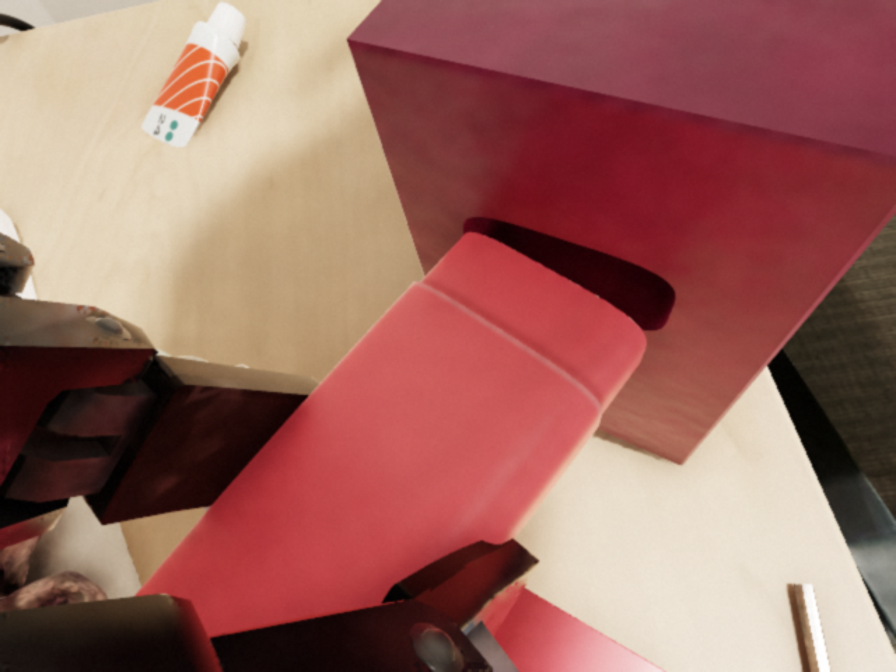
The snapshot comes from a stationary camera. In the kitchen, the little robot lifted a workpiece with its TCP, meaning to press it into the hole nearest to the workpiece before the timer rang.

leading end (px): (548, 297)
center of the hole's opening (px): (560, 274)
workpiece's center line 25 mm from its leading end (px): (465, 395)
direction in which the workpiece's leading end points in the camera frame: [0.64, -0.72, 0.27]
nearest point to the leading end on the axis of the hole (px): (548, 297)
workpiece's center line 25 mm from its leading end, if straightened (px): (488, 408)
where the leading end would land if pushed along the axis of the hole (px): (560, 274)
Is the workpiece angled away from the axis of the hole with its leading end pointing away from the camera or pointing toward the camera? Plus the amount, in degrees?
3 deg toward
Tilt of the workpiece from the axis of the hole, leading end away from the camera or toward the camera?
toward
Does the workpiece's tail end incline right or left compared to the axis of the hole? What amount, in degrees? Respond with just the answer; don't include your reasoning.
11 deg left
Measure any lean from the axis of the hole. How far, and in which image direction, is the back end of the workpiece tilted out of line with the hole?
11° to the left
